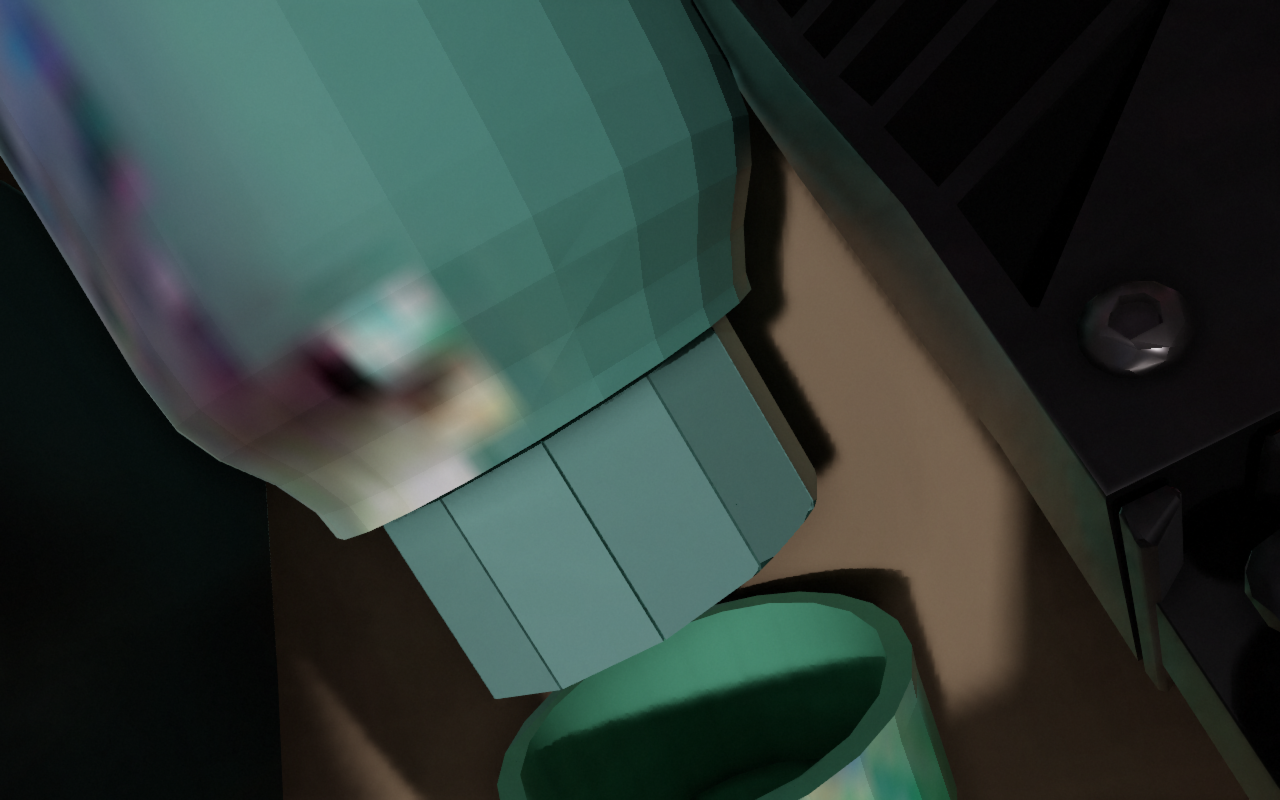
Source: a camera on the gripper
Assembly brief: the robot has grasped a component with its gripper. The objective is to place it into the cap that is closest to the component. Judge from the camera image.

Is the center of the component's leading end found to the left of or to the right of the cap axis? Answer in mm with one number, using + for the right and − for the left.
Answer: 0.2

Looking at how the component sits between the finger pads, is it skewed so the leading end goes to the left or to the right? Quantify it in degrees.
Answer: 0 degrees

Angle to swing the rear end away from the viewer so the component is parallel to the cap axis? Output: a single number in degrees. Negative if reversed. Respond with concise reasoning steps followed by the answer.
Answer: If it were straight, the component would be seen about 70° from end-on
It's seen about 74° from end-on
Its rear end leans 74 - 70 = 4° away from the viewer, so its leading end points toward the viewer
Answer: -4

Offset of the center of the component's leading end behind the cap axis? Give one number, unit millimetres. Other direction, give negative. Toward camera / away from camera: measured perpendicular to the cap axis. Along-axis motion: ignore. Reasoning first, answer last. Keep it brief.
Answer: Leading end at (648, 573), cap at (698, 702)
Gap along the axis ≈ 14.6 mm
Pushed straight in, it lands at (705, 715)
Its miss has a component of 14.7 px toward the viewer
Scale that way ≈ 5.32 px/mm
Offset = 14.7 / 5.32 = 2.8 mm
Answer: -2.8

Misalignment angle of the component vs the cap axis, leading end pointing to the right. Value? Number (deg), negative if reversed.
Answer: 9

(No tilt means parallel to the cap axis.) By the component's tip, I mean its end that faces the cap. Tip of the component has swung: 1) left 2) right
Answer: 2

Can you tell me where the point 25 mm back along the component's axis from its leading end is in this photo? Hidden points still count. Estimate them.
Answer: (498, 329)

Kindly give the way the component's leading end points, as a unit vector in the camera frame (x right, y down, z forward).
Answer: [0.51, 0.85, 0.12]

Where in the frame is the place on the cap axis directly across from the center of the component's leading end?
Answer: (642, 564)
